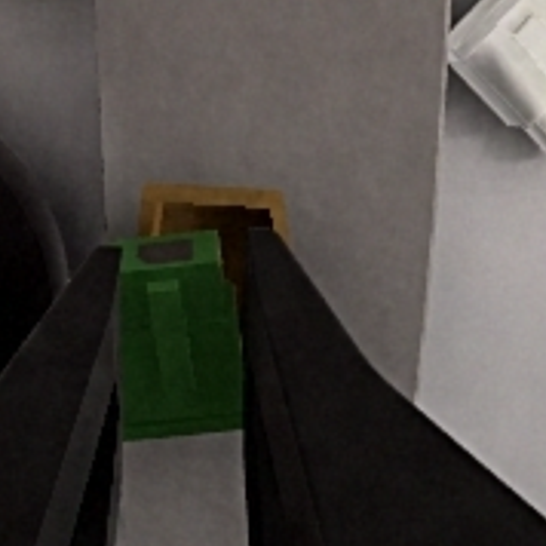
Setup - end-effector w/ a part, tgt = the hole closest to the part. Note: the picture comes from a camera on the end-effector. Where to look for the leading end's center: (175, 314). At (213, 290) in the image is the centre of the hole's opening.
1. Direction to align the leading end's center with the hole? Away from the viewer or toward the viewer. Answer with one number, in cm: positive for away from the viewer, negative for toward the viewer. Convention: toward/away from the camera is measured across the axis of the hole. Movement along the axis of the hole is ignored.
-0.3
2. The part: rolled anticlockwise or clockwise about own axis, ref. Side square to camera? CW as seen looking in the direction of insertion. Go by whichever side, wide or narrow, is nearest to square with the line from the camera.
anticlockwise
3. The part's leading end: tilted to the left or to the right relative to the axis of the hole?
left
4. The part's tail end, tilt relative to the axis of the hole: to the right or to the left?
right
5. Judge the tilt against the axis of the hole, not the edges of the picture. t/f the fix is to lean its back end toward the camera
false
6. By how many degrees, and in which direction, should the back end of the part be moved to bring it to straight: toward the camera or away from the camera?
4°, away from the camera
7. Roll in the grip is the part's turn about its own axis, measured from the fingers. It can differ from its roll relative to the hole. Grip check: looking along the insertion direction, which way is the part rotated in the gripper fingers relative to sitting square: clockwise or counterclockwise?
Counterclockwise
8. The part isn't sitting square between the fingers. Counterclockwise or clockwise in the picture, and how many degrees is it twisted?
Counterclockwise, 8°
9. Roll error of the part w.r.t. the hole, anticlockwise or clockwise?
anticlockwise
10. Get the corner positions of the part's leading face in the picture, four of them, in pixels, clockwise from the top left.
(98, 239), (226, 225), (246, 382), (128, 394)
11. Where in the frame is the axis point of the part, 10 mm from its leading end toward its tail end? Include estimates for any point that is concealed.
(173, 362)
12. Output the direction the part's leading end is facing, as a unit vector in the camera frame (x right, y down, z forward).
[0.02, -0.26, 0.96]
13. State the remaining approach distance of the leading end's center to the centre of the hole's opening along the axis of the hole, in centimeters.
0.2 cm
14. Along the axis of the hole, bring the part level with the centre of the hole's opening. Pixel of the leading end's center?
(179, 303)
